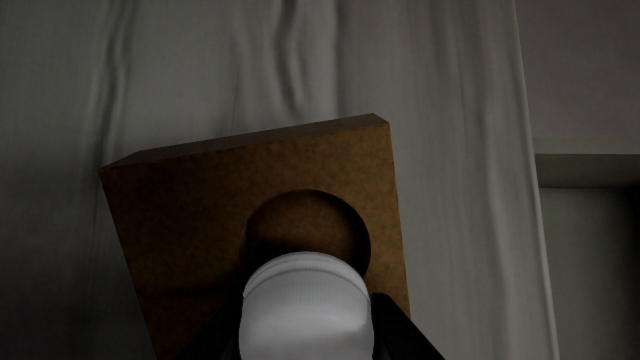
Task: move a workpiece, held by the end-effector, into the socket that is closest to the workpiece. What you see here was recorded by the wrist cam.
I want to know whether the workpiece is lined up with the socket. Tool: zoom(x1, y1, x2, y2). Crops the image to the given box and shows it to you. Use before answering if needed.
zoom(90, 80, 370, 360)
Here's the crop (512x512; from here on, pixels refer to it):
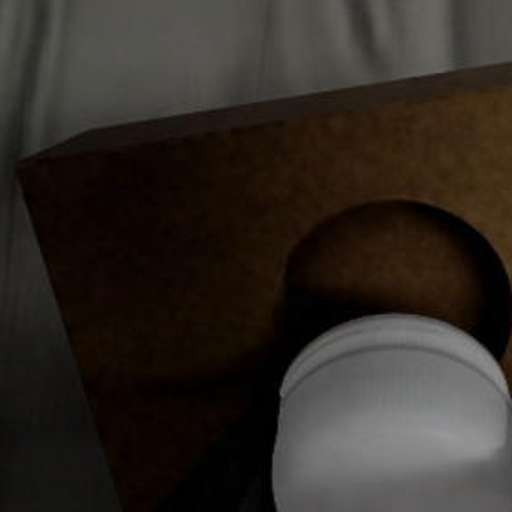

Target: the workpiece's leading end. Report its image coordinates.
[394, 408]

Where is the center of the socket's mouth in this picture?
[393, 315]

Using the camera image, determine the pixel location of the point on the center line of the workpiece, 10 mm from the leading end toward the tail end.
[394, 462]

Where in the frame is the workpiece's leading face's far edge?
[393, 493]

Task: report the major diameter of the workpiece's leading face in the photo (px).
230

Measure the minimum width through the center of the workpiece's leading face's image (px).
179

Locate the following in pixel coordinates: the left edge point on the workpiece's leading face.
[278, 408]

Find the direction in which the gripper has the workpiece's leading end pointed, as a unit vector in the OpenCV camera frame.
[-0.03, -0.41, 0.91]

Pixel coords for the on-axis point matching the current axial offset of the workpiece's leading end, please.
[393, 343]

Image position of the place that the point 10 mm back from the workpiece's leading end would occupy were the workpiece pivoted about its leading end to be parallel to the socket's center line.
[394, 452]

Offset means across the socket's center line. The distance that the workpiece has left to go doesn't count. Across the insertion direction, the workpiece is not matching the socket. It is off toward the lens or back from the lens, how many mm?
Back from the lens, 10 mm.

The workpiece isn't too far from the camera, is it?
Yes, it is.

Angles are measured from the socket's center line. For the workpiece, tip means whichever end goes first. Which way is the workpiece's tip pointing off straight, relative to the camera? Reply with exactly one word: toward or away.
toward

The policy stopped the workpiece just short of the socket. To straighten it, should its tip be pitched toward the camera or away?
Its tip should be pitched away from the camera.

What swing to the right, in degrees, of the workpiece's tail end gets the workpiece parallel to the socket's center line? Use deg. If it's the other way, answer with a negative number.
0
